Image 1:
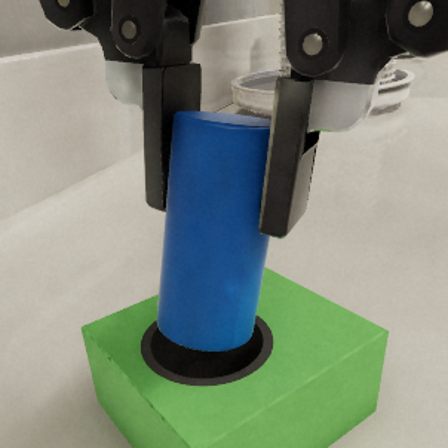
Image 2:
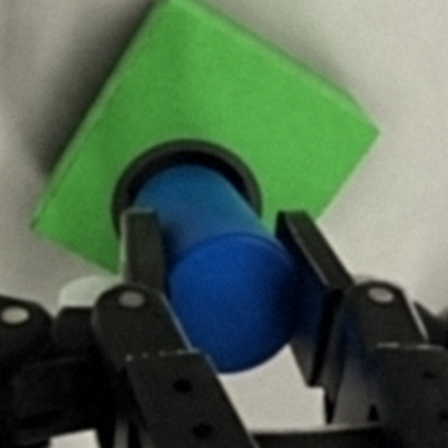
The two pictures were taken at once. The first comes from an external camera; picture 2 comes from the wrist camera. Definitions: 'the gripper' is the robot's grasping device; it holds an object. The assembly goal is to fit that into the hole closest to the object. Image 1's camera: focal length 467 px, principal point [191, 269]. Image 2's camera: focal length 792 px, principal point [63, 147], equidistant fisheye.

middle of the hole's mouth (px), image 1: [206, 339]
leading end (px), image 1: [204, 325]
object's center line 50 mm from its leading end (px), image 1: [226, 161]
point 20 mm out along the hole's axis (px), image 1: [202, 284]
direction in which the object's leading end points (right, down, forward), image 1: [-0.10, 0.91, 0.40]
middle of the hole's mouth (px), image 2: [187, 210]
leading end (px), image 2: [186, 219]
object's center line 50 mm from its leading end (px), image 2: [221, 287]
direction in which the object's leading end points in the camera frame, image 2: [0.00, -0.19, 0.98]
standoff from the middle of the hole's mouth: 5.2 mm
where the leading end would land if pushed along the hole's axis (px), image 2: [185, 210]
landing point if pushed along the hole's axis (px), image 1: [205, 339]

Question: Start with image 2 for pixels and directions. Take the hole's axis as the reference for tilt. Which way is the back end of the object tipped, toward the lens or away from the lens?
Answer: Toward the lens

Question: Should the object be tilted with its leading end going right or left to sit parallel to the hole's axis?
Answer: right

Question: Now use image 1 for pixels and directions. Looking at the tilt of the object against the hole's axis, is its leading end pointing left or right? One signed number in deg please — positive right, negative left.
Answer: -10.2

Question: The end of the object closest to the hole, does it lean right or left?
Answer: It leans left.
